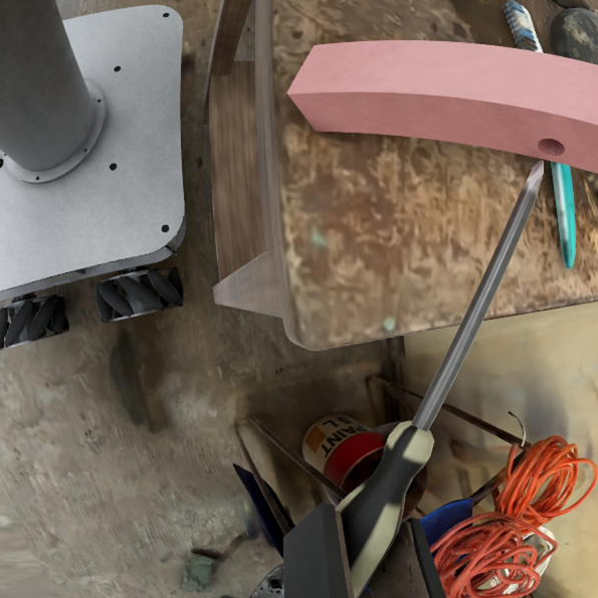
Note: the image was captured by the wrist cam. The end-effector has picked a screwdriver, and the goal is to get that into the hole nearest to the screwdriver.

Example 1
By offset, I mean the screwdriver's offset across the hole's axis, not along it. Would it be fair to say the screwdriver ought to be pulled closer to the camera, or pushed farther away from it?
pulled
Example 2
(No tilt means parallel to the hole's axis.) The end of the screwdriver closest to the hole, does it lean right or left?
It leans right.
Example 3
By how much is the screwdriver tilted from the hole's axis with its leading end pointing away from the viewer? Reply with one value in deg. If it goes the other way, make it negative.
0
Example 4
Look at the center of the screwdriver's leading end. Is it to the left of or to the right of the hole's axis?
Left
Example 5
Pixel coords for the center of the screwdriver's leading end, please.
[542, 161]
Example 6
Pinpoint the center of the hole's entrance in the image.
[551, 147]
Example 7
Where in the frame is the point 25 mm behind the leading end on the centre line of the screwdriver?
[516, 223]
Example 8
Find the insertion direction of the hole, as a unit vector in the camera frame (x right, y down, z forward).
[0.30, -0.95, 0.02]
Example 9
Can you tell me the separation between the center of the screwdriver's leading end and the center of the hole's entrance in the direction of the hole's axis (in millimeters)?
4.1 mm
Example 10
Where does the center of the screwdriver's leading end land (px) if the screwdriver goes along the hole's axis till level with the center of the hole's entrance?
[543, 151]
